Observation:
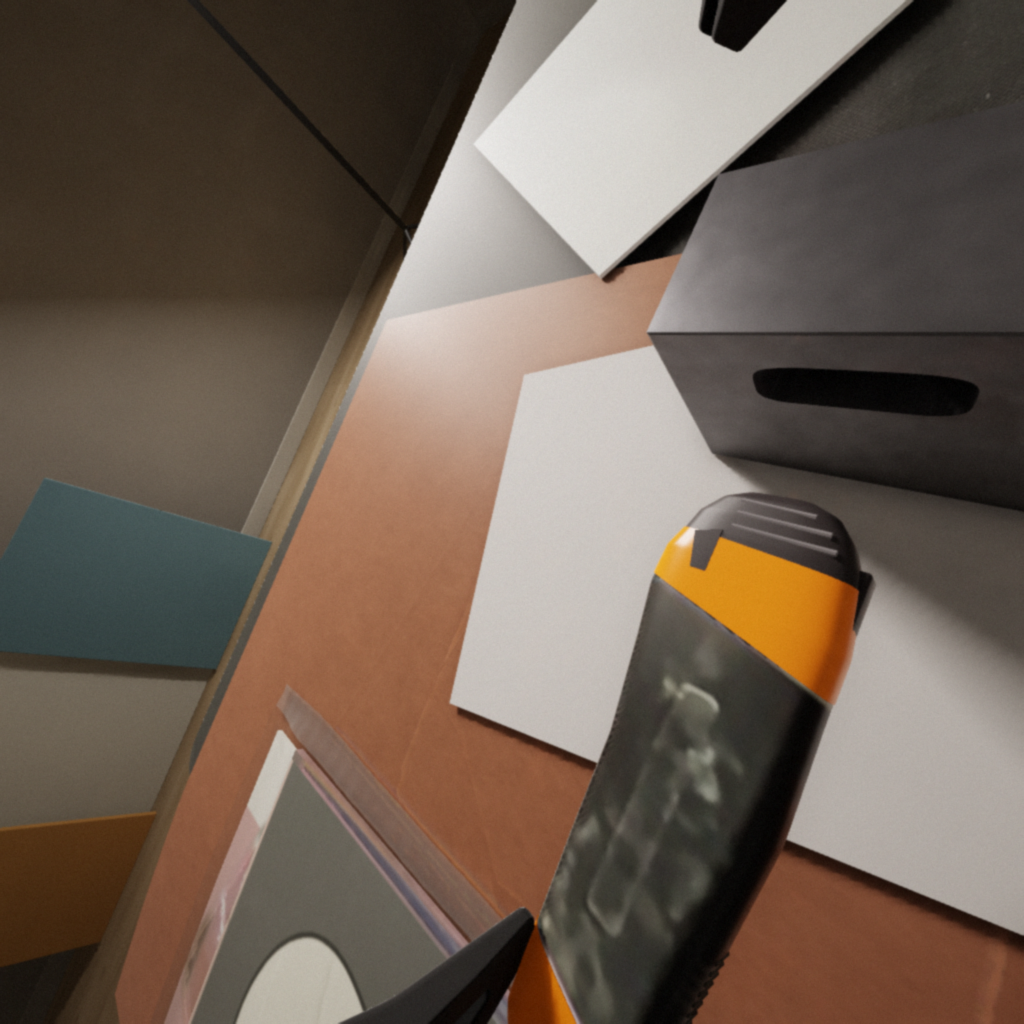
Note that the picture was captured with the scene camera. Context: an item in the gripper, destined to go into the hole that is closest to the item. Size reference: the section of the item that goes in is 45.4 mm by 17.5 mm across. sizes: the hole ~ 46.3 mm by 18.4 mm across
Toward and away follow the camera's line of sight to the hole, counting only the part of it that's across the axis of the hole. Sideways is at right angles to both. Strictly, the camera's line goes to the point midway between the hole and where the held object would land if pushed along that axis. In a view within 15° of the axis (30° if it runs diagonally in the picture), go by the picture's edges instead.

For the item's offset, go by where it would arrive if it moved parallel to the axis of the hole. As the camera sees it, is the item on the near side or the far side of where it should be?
the near side
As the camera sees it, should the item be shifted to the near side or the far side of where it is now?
the far side
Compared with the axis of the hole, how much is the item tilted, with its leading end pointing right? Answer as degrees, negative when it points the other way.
-1
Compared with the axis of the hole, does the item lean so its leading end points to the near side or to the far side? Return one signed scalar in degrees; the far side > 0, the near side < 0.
+1
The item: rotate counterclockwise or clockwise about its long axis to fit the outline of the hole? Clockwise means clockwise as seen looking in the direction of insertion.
clockwise
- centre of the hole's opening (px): x=849, y=390
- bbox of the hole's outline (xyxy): [752, 367, 977, 416]
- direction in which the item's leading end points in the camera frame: [0.42, -0.90, 0.09]
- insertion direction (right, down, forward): [0.42, -0.90, 0.06]
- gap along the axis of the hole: 35 mm
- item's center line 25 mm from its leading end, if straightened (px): x=745, y=596
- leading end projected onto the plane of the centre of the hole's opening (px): x=835, y=381
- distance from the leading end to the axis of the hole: 5 mm
